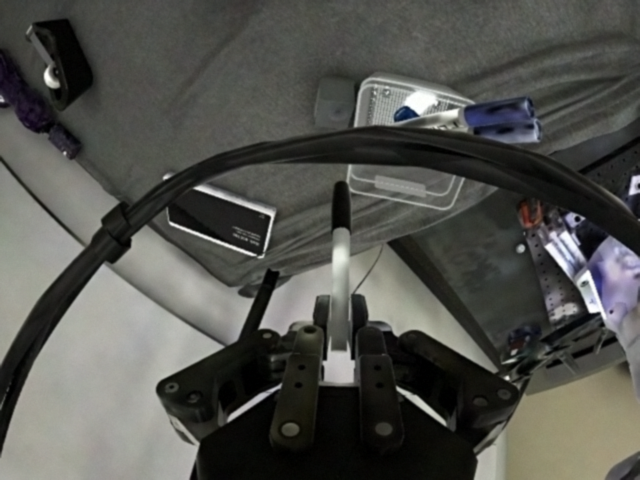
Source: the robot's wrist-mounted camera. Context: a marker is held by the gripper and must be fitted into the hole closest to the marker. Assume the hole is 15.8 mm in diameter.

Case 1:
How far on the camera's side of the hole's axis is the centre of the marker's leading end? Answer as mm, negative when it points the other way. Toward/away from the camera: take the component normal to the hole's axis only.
-2.3

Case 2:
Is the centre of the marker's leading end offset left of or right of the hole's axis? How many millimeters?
right, 2.9 mm

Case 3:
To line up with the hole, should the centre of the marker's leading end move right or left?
left

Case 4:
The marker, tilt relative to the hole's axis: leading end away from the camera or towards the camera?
away

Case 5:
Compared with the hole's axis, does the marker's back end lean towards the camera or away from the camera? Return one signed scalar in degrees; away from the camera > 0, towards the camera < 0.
-20
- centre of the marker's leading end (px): [341, 186]
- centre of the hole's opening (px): [337, 115]
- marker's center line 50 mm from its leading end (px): [341, 231]
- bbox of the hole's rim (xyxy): [329, 109, 345, 120]
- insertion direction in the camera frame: [0.03, -0.94, 0.34]
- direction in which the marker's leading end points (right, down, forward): [0.06, -0.77, 0.64]
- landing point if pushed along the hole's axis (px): [340, 116]
